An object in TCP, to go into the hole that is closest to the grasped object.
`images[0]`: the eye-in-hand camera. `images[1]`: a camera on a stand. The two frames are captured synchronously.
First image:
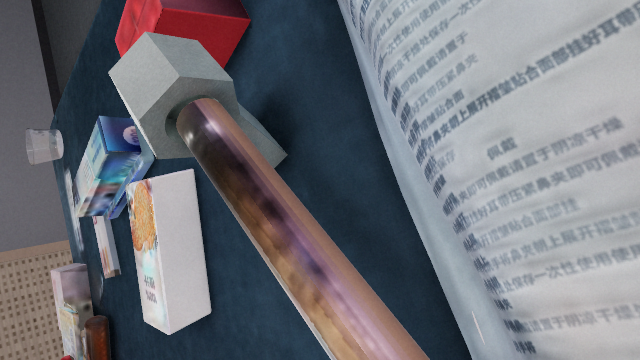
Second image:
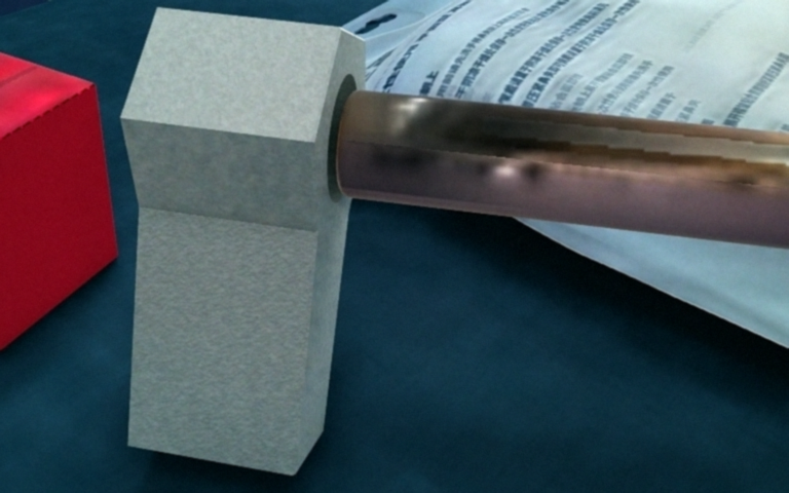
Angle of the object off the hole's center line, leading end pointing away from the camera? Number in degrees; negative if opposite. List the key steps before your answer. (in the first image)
If it were straight, the object would be seen about 43° from end-on
It's seen about 43° from end-on
Its back end leans 43 - 43 = 0°
Answer: 0

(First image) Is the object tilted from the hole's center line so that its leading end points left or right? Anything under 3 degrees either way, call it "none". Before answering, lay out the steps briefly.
Leading end at (200, 118)
50 mm back along its center line: (251, 188)
If it were straight, that would be at (252, 188)
The difference has a component of 0.4 px left
At about 2.48 px/mm, that's 0.4 / 2.48 = 0.2 mm
Its back end leans asin(0.2 / 50) = 0° that way
Answer: none
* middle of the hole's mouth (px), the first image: (195, 120)
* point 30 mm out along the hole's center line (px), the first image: (224, 160)
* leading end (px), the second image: (347, 143)
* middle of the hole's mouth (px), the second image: (343, 139)
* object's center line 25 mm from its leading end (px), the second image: (458, 155)
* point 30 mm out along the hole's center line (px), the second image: (478, 156)
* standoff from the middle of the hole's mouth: 0.4 mm
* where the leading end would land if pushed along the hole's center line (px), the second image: (345, 142)
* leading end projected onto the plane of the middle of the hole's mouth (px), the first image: (199, 118)

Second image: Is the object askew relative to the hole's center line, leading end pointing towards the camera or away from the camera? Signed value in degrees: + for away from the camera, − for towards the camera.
0
